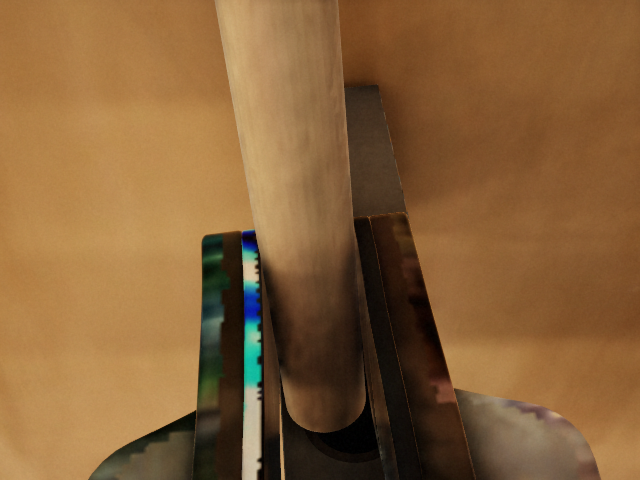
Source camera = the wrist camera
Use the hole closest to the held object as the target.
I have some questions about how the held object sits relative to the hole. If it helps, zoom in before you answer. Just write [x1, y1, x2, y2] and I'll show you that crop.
[110, 150, 440, 480]
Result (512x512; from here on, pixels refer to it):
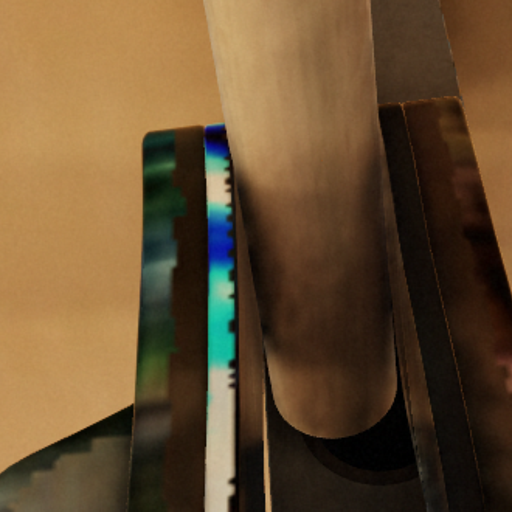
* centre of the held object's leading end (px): (335, 391)
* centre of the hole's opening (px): (380, 406)
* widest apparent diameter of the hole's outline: 139 px
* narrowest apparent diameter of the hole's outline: 125 px
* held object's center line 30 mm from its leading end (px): (304, 141)
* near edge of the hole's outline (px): (387, 471)
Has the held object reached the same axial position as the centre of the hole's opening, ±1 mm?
yes
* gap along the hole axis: 0.9 mm
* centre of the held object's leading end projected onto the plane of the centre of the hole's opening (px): (336, 395)
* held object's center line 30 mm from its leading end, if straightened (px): (308, 186)
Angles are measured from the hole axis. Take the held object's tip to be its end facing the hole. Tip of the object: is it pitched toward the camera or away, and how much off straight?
Toward, 9°
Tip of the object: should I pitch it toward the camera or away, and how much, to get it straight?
Away, 9°
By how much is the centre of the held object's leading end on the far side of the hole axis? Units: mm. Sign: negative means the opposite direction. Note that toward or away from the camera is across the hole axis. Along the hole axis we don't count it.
1.5
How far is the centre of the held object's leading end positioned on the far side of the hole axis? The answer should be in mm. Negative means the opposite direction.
1.5
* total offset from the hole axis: 4.3 mm
